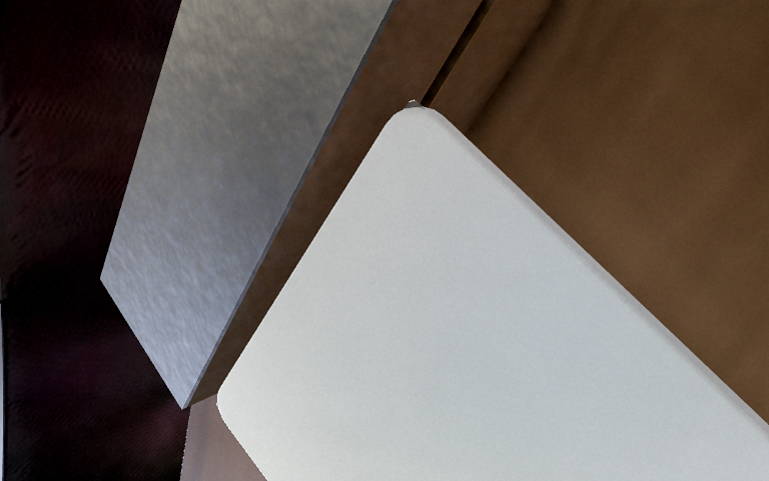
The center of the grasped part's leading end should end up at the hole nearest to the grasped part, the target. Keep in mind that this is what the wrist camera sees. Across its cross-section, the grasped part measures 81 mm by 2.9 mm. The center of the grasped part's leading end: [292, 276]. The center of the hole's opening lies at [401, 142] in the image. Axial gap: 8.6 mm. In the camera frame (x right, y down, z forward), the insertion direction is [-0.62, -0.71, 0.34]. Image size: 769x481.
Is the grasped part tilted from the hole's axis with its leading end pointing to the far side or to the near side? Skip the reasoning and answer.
Near side
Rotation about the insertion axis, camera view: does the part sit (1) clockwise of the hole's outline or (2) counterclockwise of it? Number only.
1
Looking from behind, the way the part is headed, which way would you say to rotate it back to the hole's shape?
Counterclockwise.
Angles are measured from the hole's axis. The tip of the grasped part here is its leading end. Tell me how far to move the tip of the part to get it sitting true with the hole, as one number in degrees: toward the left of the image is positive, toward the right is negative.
-2°
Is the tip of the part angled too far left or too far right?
Too far left
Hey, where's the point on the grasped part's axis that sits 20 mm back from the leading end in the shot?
[366, 363]
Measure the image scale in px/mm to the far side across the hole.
2.4
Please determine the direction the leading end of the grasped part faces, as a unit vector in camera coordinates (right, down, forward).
[-0.65, -0.70, 0.28]
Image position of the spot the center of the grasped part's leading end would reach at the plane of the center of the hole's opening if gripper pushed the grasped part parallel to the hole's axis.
[265, 241]
